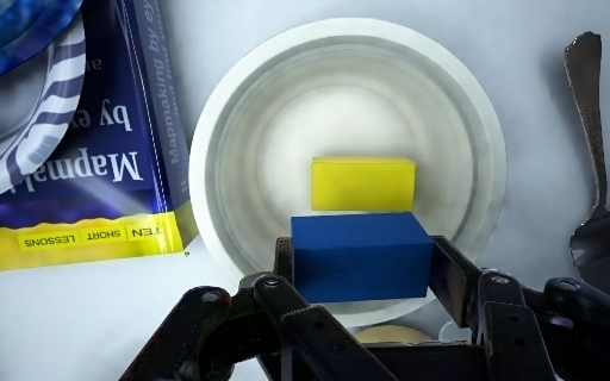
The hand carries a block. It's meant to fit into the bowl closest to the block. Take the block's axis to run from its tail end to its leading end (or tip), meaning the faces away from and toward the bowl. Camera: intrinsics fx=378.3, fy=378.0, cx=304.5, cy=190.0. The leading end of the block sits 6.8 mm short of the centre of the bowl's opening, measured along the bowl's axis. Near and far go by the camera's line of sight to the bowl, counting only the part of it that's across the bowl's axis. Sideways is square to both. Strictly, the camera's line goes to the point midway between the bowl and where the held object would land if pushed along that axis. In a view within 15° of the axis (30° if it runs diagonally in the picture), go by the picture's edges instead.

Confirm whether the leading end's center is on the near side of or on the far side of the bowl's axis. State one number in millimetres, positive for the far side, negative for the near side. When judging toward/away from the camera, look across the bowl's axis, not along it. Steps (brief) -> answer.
Leading end at (350, 239), bowl at (348, 184)
Gap along the axis ≈ 6.8 mm
Pushed straight in, it lands at (348, 235)
Its miss has a component of 45.6 px to the far side
Scale that way ≈ 1.93 px/mm
Offset = 45.6 / 1.93 = 23.6 mm
Answer: 23.6
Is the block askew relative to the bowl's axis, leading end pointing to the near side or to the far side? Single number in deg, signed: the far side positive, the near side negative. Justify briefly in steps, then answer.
If it were straight, the block would be seen about 21° from end-on
It's seen about 32° from end-on
Its tail end leans 32 - 21 = 11° to the far side, so its leading end points to the near side
Answer: -11
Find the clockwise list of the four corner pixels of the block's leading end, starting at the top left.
(290, 216), (411, 211), (406, 261), (291, 266)
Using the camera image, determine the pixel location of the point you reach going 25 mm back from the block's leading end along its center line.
(361, 269)
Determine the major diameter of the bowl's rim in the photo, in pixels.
285 px
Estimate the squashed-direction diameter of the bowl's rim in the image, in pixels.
273 px
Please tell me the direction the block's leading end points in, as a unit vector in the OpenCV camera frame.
[-0.07, -0.39, 0.92]
